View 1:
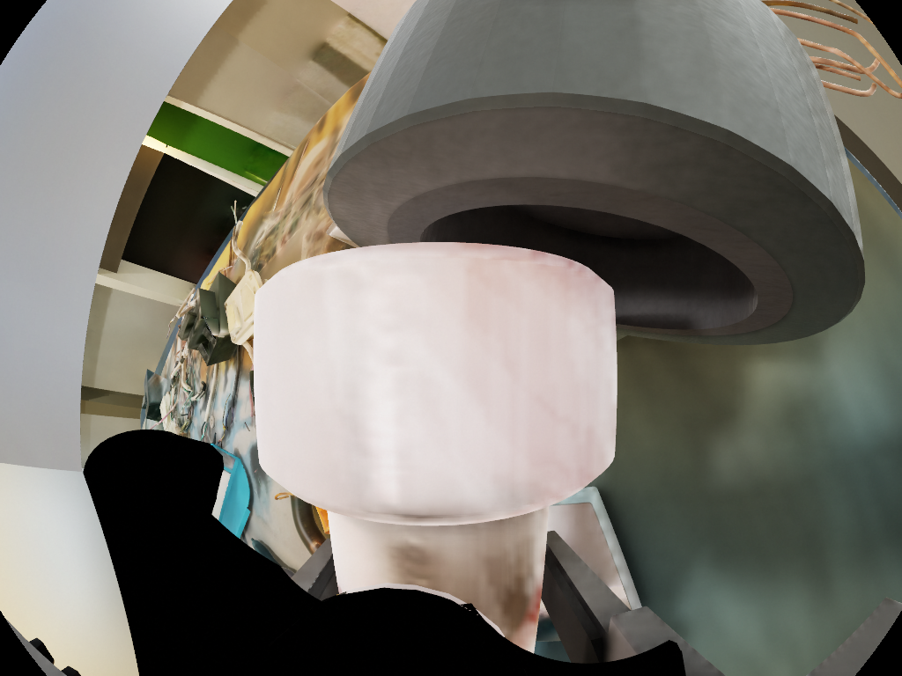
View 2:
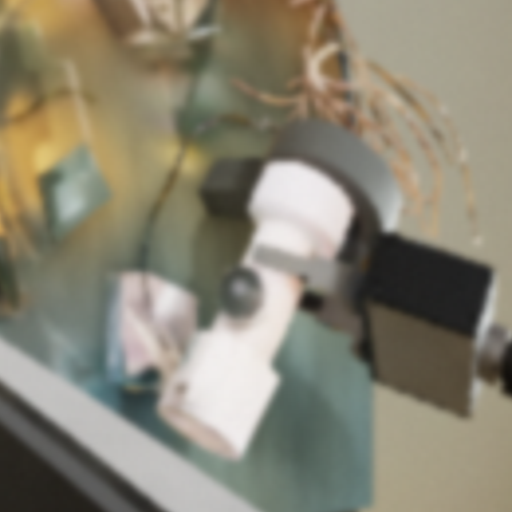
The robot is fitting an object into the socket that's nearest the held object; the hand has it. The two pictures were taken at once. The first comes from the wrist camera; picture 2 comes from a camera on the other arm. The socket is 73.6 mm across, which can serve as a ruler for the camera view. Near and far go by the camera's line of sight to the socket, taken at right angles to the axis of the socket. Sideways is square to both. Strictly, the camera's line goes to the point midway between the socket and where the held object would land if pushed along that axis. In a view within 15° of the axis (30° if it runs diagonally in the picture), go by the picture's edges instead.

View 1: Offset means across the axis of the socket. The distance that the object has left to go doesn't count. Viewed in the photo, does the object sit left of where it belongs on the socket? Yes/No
Yes
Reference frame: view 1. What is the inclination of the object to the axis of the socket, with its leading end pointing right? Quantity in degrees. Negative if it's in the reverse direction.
-14.2
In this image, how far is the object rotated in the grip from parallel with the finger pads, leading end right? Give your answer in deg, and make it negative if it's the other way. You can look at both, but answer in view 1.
1.6
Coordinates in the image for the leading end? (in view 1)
[434, 290]
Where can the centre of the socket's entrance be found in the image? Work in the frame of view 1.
[586, 287]
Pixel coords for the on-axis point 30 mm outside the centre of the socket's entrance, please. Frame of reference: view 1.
[556, 423]
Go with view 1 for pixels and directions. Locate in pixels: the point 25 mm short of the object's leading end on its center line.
[435, 409]
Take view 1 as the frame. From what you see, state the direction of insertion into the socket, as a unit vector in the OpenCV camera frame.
[0.23, -0.97, 0.05]
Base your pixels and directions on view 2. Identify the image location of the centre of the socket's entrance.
[317, 212]
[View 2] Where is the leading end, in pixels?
[309, 189]
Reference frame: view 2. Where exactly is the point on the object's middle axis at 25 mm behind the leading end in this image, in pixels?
[296, 220]
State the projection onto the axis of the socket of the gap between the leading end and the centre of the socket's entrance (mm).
9
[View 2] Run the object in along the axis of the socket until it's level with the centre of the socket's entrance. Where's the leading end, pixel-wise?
[313, 181]
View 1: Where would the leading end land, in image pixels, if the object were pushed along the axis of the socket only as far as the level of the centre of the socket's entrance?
[443, 253]
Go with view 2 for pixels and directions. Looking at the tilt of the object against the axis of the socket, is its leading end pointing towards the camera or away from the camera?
towards
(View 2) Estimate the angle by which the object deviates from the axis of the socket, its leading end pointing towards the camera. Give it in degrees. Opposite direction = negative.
13.3
